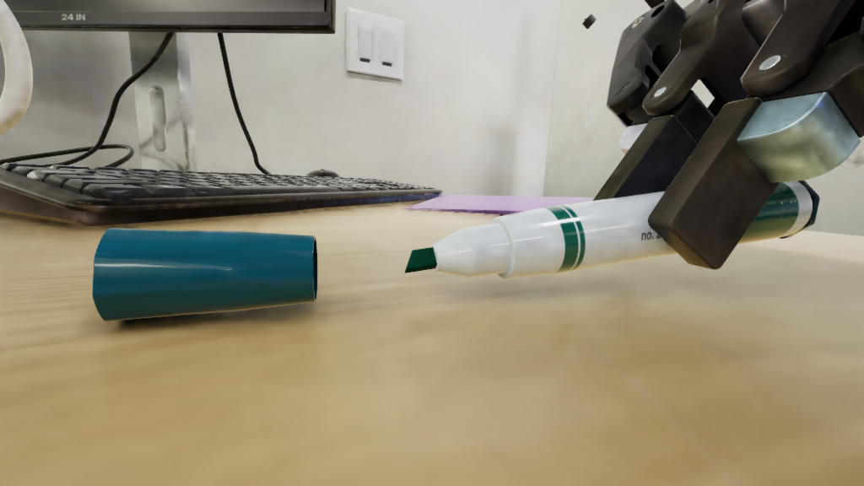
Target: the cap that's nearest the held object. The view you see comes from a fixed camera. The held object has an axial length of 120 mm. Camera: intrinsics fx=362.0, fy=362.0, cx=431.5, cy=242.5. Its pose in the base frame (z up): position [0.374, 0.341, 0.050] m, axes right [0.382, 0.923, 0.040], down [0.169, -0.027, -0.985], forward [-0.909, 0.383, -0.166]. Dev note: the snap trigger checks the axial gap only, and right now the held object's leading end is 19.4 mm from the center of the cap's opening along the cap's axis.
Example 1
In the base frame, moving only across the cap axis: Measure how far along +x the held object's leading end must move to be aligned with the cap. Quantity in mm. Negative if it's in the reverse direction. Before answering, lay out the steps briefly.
Move down in the image ≈ 0.0 mm, along [0.23, -0.03, -0.97]
Move farther from the camera ≈ -3.7 mm, along [-0.96, 0.15, -0.24]
x: 0.0 × 0.23 + -3.7 × -0.96 = 3.6 mm
Answer: 3.6

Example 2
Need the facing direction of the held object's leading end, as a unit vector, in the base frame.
[-0.13, -0.98, -0.13]

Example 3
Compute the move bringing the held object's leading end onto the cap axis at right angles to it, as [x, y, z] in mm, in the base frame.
[3.6, -0.5, 0.9]

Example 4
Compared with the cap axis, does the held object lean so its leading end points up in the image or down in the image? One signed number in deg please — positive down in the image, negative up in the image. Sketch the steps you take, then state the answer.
Leading end at (403, 266)
50 mm back along its center line: (588, 238)
If it were straight, that would be at (589, 261)
The difference has a component of 23.0 px up in the image
At about 3.75 px/mm, that's 23.0 / 3.75 = 6.1 mm
Its back end leans asin(6.1 / 50) = 7° that way, so its leading end points down in the image
Answer: 7

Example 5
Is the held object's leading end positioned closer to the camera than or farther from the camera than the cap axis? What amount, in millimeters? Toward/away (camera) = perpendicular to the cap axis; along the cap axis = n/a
Hard to tell from this view: probably between 5.0 mm closer and 8.0 mm farther. I'd look again from closer, or from another side.

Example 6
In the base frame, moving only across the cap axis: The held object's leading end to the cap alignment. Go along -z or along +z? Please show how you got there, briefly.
Move down in the image ≈ 0.0 mm, along [0.23, -0.03, -0.97]
Move farther from the camera ≈ -3.7 mm, along [-0.96, 0.15, -0.24]
z: 0.0 × -0.97 + -3.7 × -0.24 = 0.9 mm
Answer: +z

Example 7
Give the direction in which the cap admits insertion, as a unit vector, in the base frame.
[-0.15, -0.99, -0.01]

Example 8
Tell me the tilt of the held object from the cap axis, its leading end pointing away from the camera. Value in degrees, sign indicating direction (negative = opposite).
1

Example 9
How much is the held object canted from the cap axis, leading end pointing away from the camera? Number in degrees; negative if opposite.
1
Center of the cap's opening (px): (315, 268)
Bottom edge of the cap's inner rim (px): (315, 299)
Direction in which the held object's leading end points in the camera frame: [-0.96, 0.13, -0.24]
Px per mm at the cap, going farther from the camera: 0.3
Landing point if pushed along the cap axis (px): (316, 268)
